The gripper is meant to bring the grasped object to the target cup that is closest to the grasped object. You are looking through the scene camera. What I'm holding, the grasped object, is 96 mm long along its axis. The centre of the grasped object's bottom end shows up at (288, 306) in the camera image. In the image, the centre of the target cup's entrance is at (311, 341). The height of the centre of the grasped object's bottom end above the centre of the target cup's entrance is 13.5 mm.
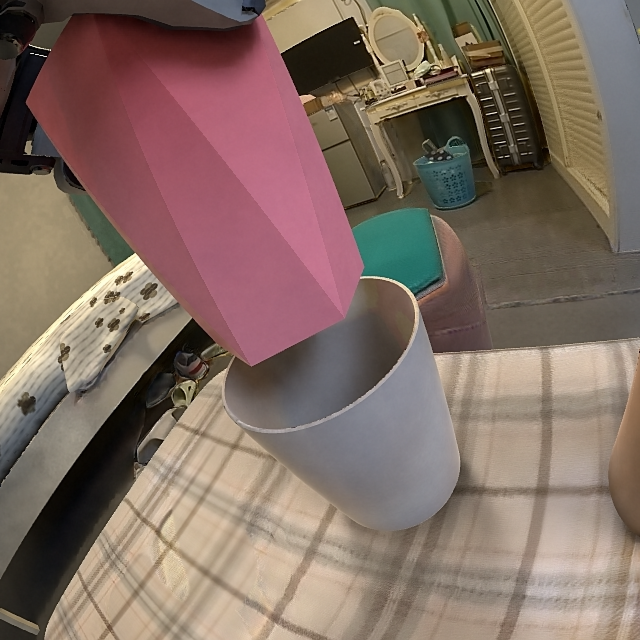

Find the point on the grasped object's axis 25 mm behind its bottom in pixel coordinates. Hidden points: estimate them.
(249, 239)

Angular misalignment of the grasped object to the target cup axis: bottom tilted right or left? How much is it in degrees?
left, 1 degree

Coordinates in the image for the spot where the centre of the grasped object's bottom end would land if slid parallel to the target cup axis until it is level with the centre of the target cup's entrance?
(307, 336)

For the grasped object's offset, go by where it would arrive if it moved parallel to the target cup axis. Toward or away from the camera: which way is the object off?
Away from the camera

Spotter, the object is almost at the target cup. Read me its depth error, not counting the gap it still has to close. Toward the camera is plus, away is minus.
-4 mm

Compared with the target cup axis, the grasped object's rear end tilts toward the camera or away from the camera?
away

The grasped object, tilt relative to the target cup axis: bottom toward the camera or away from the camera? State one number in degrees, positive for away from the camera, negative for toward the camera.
-2
